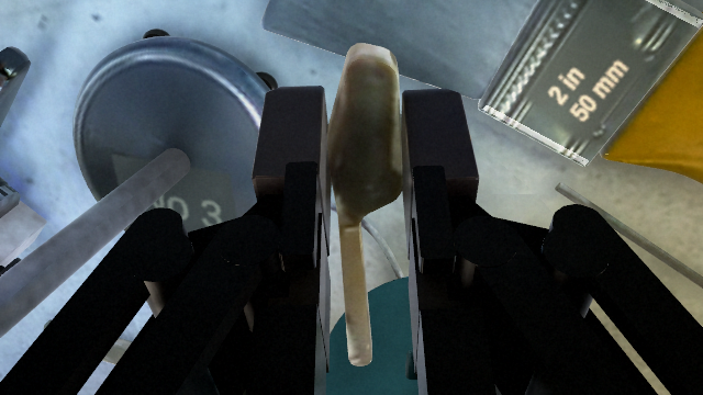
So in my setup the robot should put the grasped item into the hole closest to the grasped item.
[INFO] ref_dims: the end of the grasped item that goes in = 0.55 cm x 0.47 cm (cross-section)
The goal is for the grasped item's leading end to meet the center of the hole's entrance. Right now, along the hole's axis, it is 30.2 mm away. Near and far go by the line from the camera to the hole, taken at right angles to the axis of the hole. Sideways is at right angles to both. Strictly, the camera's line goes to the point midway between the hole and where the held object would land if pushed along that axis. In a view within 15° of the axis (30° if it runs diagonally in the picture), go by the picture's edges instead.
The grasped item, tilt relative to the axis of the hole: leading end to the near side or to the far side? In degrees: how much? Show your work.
Leading end at [360, 356]
50 mm back along its center line: [344, 149]
If it were straight, that would be at [283, 210]
The difference has a component of 41.3 px to the far side
At about 5.0 px/mm, that's 41.3 / 5.0 = 8.3 mm
Its tail end leans asin(8.3 / 50) = 10° that way, so its leading end points to the near side
Answer: 10° to the near side

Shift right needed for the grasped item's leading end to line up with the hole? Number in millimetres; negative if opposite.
11.2

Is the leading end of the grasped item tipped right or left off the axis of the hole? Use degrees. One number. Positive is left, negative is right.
14

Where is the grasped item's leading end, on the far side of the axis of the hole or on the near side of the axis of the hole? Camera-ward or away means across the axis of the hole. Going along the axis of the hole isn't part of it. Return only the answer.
near side

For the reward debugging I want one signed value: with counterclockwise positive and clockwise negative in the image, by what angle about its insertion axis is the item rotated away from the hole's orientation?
9°

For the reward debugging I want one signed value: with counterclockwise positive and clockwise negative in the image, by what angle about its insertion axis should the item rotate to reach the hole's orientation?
-9°

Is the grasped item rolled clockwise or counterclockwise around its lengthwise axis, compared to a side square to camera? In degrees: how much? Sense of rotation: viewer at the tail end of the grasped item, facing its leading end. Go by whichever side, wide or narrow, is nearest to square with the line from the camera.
3° clockwise

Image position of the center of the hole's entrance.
[419, 364]

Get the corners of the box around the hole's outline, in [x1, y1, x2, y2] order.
[404, 349, 435, 380]

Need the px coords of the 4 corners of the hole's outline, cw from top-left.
[406, 349], [435, 349], [433, 380], [404, 379]

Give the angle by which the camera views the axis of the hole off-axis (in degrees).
24

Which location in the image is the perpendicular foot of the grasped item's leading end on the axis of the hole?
[398, 306]
